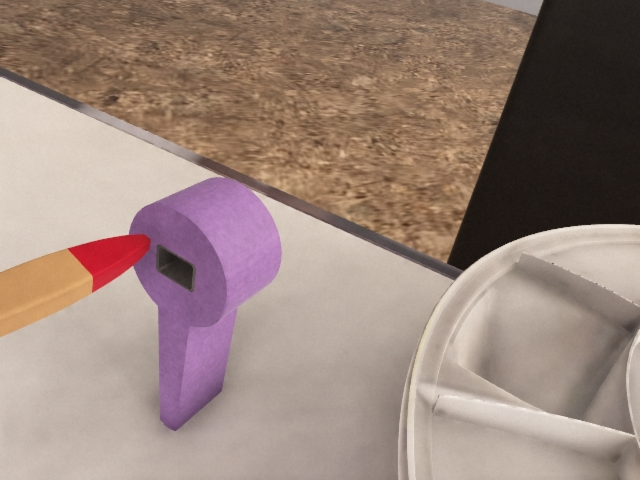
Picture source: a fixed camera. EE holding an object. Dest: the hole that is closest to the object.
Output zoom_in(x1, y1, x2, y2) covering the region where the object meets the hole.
zoom_in(0, 150, 230, 380)
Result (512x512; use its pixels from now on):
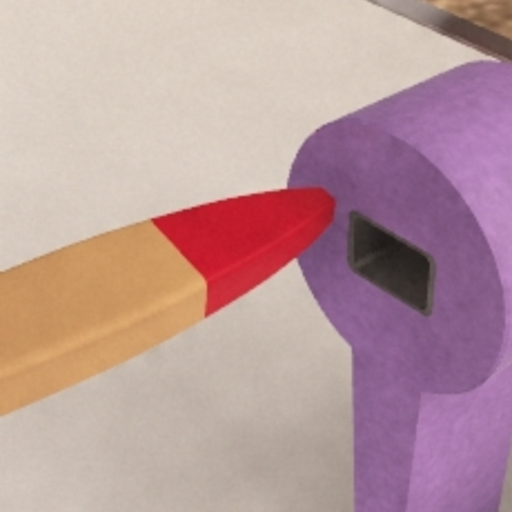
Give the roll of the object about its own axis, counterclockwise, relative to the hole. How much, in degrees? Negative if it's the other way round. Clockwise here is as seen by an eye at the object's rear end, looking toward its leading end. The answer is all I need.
-11
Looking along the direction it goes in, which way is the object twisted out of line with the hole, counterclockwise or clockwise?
It's twisted 11° clockwise out of line.
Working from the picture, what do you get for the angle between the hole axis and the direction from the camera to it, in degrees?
54 degrees
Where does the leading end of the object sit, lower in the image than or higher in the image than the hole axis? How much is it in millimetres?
higher, 10 mm
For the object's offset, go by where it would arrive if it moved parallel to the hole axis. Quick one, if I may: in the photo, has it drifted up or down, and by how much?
Up, 10 mm
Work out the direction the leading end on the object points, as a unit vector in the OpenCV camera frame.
[0.63, -0.35, 0.69]
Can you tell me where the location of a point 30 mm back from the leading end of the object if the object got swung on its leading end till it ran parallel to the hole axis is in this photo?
[105, 316]
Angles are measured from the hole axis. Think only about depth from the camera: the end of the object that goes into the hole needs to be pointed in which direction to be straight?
Away from the camera
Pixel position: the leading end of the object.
[327, 204]
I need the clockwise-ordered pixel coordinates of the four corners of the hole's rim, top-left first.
[354, 214], [430, 259], [426, 312], [352, 267]
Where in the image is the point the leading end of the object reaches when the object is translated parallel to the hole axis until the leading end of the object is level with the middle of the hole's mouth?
[348, 194]
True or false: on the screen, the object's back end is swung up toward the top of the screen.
True
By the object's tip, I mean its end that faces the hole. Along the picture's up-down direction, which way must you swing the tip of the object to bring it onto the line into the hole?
Upward
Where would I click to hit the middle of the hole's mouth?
[390, 263]
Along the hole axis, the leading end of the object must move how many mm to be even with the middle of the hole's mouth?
3 mm
